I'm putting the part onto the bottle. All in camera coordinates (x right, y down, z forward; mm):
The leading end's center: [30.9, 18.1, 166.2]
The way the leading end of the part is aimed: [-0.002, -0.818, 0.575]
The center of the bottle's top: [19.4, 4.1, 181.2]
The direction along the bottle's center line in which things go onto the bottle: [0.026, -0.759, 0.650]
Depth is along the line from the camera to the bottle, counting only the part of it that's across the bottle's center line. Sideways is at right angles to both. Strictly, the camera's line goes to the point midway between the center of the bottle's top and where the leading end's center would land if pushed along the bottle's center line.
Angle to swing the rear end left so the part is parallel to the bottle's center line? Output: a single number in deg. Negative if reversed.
+1
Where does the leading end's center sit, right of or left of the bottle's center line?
right
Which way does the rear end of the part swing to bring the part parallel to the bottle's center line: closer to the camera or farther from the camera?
closer
